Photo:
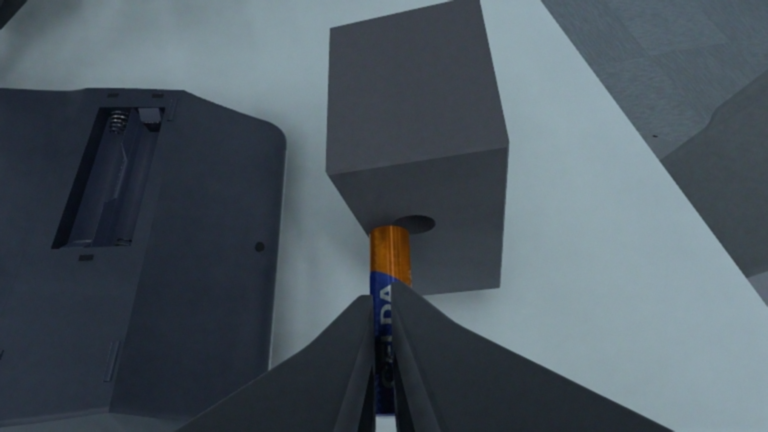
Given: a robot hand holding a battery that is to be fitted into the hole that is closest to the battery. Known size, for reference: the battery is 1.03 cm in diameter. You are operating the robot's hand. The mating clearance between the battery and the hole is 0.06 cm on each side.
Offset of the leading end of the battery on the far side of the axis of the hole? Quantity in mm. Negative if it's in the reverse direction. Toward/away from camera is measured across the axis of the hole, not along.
1.6

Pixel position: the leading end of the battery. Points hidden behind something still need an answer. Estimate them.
(388, 229)

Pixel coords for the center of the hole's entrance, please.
(413, 225)

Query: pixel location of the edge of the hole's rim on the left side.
(390, 226)

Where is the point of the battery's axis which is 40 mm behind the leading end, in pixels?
(394, 395)

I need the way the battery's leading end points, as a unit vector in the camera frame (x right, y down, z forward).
[-0.02, -0.89, 0.45]

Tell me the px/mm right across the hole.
3.9

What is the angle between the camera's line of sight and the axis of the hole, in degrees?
64.7°

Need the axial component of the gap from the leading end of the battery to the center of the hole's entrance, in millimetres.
0.0 mm

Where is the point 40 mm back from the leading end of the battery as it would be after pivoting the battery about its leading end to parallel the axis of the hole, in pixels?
(396, 395)

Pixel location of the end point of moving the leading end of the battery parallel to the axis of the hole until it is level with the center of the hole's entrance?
(388, 229)

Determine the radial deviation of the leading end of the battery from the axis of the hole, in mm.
6.6 mm
